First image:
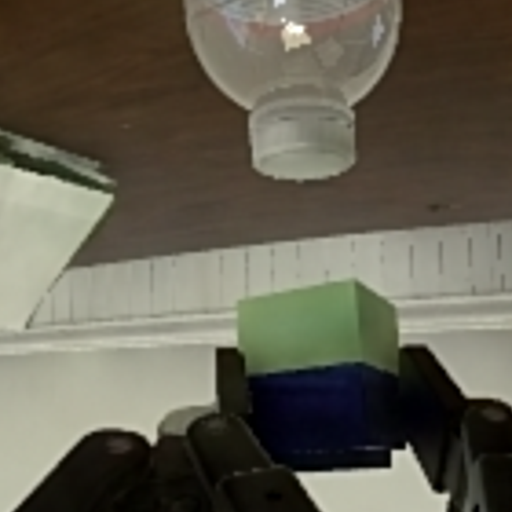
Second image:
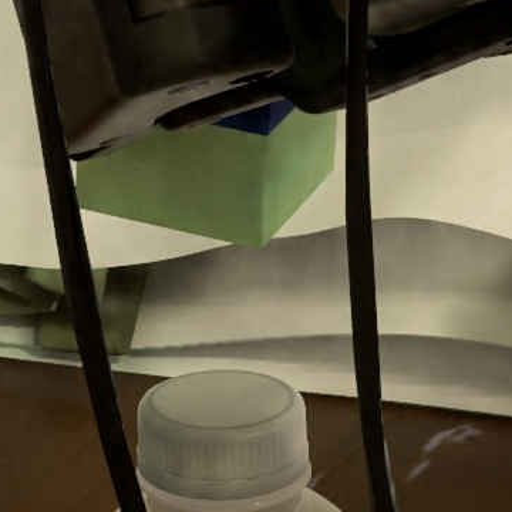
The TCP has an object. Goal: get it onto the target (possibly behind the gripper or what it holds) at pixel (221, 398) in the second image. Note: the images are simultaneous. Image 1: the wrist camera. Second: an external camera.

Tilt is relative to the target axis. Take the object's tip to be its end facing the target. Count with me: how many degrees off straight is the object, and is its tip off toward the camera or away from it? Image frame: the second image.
6 degrees, away from the camera.
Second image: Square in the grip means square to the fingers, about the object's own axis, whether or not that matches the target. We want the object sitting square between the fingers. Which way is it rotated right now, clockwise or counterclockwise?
Right now it's rotated counterclockwise, by 33°.
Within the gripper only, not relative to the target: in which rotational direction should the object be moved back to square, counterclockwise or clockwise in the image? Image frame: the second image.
Clockwise
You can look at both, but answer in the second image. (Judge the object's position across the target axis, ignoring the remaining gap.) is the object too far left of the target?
yes
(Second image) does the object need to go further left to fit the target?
no
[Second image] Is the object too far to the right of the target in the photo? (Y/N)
N
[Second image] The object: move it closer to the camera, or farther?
Farther
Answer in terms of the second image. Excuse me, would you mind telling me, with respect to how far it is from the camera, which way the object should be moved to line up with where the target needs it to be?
Farther from the camera
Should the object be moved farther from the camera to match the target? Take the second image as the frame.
Yes
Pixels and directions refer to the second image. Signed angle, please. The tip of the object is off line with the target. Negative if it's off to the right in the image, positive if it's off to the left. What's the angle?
4°
